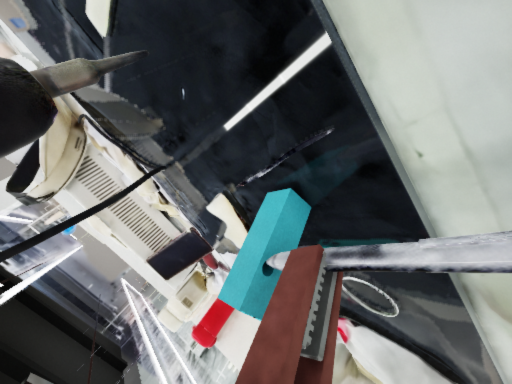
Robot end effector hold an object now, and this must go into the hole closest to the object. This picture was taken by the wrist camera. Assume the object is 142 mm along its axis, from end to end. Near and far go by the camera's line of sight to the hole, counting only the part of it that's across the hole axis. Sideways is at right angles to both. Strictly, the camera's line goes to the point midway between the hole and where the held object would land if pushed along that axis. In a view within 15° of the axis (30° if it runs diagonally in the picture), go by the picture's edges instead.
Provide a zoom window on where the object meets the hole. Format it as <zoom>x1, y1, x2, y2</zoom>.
<zoom>210, 220, 310, 320</zoom>
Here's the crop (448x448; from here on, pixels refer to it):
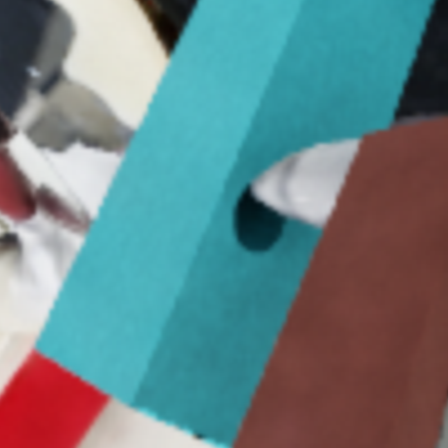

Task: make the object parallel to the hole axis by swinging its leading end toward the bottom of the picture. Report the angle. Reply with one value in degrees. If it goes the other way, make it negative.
-9

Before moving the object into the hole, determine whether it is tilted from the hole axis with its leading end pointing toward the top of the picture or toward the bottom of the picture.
Down

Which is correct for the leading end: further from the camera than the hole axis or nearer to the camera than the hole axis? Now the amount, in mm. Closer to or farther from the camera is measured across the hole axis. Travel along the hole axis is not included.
Nearer, 4.4 mm

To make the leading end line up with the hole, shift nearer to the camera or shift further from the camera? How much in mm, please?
Further, 4.4 mm

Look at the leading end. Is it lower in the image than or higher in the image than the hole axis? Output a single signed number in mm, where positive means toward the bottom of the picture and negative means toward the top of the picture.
-3.4

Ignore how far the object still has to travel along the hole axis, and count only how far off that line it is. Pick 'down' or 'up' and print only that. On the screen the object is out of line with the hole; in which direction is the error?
up

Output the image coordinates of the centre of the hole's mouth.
(261, 214)

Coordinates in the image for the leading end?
(255, 188)

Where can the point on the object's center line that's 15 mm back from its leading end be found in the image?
(322, 185)

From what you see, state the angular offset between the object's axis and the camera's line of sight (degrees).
38 degrees

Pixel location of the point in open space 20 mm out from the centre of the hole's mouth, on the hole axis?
(353, 237)

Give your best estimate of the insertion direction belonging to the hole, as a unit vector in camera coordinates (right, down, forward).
[-0.58, 0.13, 0.80]

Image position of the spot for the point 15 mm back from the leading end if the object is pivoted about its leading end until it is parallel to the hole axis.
(323, 202)

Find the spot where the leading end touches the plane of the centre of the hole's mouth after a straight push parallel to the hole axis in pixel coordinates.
(244, 185)
